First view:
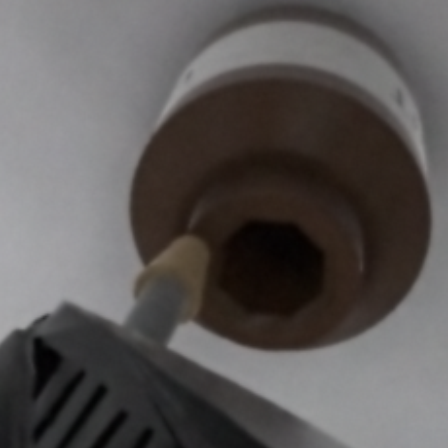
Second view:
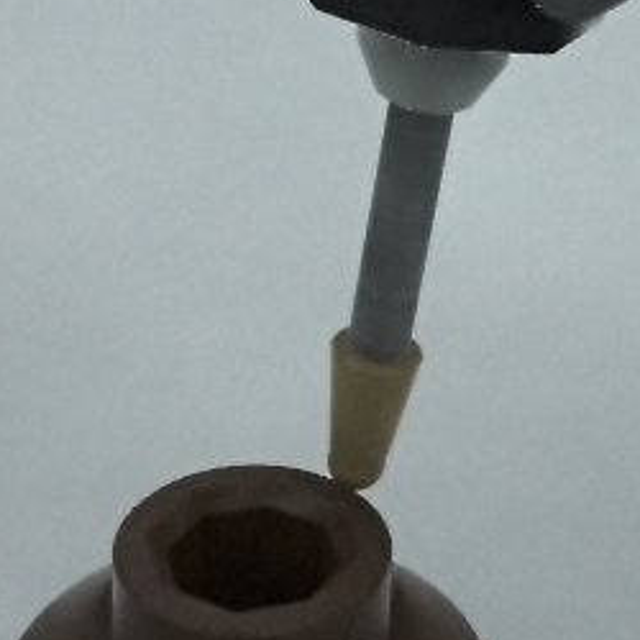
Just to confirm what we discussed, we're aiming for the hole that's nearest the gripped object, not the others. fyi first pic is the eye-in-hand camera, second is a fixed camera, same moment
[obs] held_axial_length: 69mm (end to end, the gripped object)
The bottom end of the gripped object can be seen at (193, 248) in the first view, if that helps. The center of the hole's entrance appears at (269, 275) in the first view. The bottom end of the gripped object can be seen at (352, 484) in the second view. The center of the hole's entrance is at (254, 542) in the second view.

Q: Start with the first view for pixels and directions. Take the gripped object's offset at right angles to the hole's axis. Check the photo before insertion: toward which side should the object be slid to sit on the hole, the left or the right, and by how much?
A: The right, 9.5 mm
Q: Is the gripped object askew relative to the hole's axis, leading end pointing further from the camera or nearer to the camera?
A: Further
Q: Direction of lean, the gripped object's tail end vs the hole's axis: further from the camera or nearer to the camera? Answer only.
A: Nearer
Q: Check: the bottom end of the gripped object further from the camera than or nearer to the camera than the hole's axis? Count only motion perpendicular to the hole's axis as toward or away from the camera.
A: Nearer
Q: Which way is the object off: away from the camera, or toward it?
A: toward
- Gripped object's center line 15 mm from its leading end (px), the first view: (162, 302)
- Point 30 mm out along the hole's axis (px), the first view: (239, 429)
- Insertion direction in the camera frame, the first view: [0.26, -0.56, 0.78]
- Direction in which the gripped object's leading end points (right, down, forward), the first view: [0.33, -0.48, 0.81]
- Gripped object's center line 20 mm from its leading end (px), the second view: (391, 273)
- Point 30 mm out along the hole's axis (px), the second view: (262, 206)
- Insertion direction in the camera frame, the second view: [-0.09, 0.90, 0.43]
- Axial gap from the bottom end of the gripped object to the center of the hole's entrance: 1.5 mm
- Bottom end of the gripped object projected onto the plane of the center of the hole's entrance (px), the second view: (351, 499)
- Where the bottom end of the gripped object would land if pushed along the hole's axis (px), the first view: (195, 242)
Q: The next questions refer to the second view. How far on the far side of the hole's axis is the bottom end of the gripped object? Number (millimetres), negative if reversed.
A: 5.9
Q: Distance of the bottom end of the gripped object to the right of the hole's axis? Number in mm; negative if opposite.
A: 7.7
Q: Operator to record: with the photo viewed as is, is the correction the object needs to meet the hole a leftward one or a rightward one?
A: Leftward
